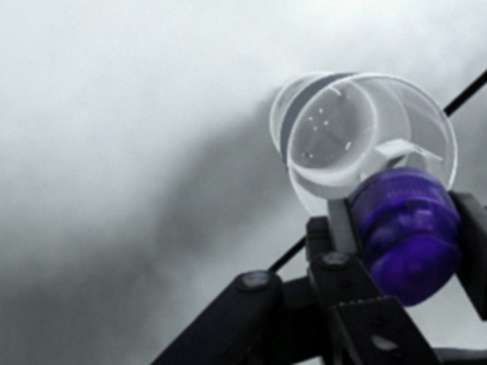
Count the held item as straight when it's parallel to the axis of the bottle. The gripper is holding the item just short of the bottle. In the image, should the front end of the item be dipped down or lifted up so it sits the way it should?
down

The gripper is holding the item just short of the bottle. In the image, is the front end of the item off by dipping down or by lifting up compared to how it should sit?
up

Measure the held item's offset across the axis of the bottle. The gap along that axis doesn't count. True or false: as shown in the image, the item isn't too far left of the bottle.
False

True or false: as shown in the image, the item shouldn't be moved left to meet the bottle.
True

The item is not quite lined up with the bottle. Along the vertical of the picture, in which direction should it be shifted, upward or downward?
Upward

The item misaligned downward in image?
Yes

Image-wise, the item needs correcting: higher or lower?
Higher

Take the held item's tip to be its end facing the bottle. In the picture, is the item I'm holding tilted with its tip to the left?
No
